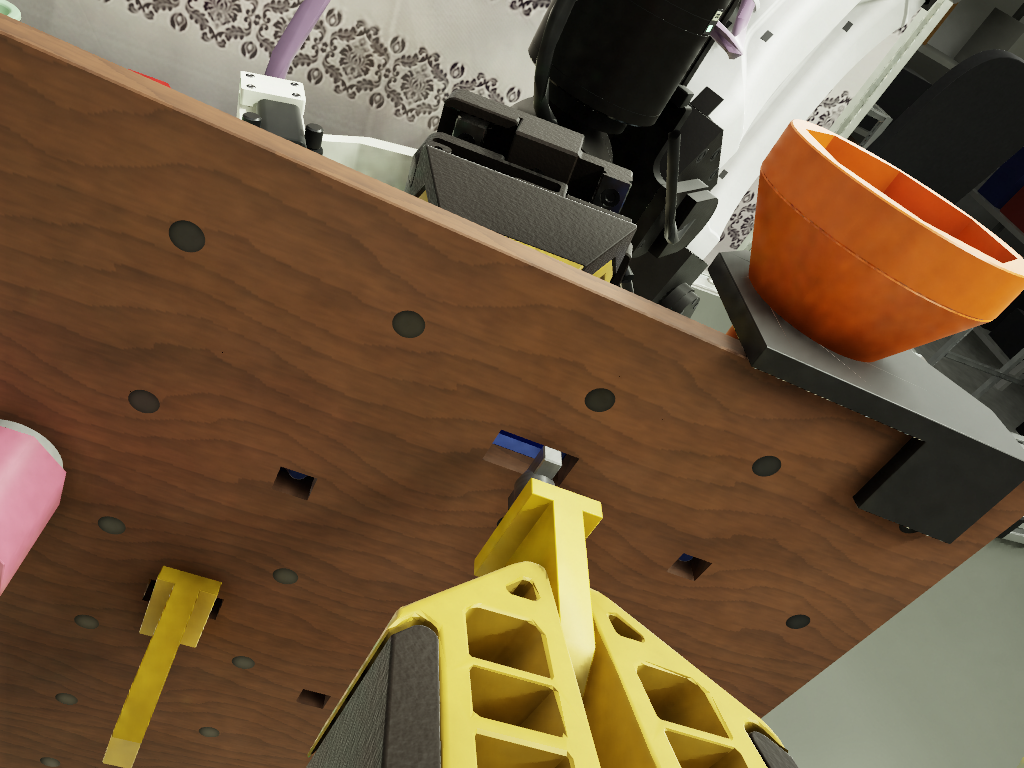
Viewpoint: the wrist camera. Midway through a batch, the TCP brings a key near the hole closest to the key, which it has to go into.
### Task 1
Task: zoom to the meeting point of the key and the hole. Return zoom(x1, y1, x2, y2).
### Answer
zoom(410, 400, 640, 630)
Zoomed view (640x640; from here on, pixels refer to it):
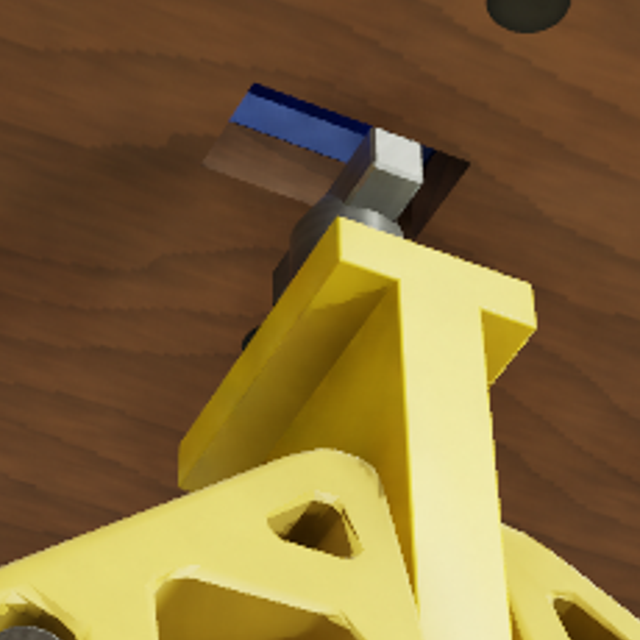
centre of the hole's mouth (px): x=336, y=163
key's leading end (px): x=345, y=208
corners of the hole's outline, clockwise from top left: x=253, y=83, x=469, y=163, x=413, y=239, x=202, y=163
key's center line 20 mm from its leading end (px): x=351, y=426
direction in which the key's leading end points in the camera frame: [0.00, -0.60, 0.80]
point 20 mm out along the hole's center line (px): x=339, y=367
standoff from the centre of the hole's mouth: 8 mm
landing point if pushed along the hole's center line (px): x=343, y=136
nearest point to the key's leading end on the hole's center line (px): x=337, y=236
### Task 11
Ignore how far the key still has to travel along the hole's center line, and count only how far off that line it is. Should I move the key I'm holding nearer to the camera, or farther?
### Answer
I should move it farther.
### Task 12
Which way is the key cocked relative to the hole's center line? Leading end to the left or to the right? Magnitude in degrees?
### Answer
0°
